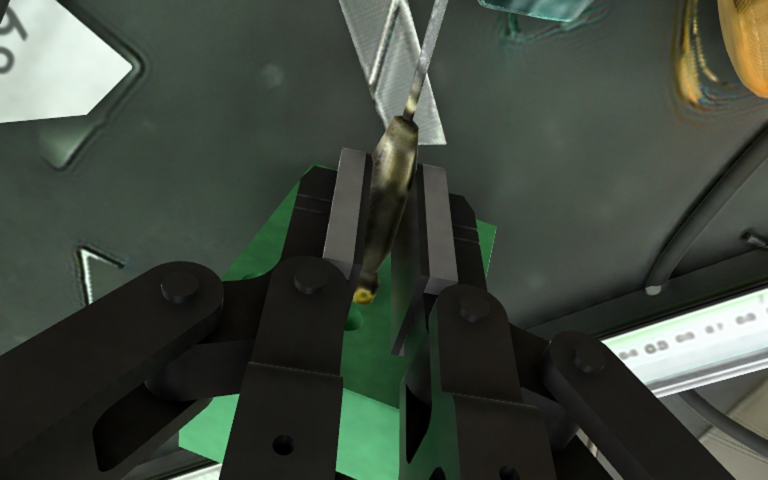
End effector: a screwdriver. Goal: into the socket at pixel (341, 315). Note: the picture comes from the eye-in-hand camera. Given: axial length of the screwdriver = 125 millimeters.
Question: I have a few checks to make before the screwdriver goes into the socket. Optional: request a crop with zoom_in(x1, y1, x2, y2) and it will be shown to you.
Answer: zoom_in(270, 190, 450, 370)
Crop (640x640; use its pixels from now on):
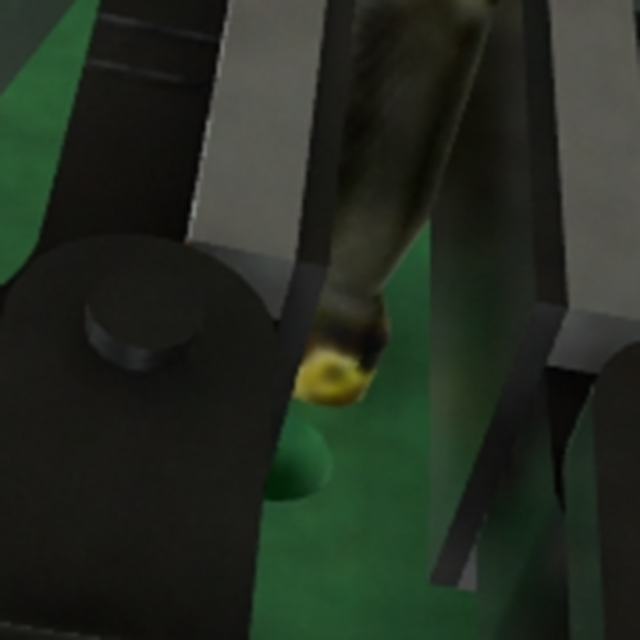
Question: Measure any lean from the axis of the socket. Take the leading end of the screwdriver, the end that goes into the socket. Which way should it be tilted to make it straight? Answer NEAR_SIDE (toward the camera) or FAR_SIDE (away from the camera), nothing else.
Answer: NEAR_SIDE
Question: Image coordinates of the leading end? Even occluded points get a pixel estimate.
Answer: (307, 374)
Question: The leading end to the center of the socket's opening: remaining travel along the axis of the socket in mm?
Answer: 0.5 mm
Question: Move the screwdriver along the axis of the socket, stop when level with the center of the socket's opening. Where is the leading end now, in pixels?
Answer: (306, 379)
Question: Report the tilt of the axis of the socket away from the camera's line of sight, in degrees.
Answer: 44
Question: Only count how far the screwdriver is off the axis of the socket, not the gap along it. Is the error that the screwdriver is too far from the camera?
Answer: Yes
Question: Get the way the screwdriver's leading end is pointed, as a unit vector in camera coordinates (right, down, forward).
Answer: [-0.22, 0.74, 0.64]
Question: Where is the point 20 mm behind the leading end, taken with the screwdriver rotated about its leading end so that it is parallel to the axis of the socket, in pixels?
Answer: (367, 158)
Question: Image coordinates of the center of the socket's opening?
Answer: (255, 447)
